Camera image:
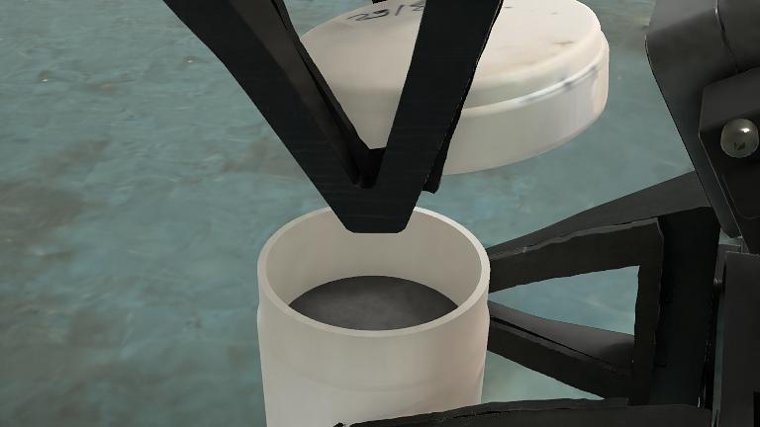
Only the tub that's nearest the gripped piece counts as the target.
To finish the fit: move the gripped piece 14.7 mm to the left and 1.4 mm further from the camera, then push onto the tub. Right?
No. Swing the gripped piece's tail end 8.5° to the right, pivoting on its bottom. Then make that move, and push it straight on.
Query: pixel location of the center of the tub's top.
(373, 261)
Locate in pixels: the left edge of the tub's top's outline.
(258, 256)
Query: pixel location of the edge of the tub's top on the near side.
(366, 336)
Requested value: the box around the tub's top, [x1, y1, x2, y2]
[256, 202, 488, 335]
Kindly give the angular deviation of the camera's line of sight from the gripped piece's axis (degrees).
67.5°
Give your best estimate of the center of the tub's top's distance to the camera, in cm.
19.2 cm
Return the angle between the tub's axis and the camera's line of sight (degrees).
55.0°
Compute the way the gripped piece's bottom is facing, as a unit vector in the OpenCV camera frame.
[0.13, 0.86, 0.49]
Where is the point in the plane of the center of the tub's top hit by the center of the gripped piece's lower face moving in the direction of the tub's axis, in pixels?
(438, 266)
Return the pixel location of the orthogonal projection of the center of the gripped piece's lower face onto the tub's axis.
(375, 101)
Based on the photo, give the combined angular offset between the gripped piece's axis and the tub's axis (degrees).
8.7°
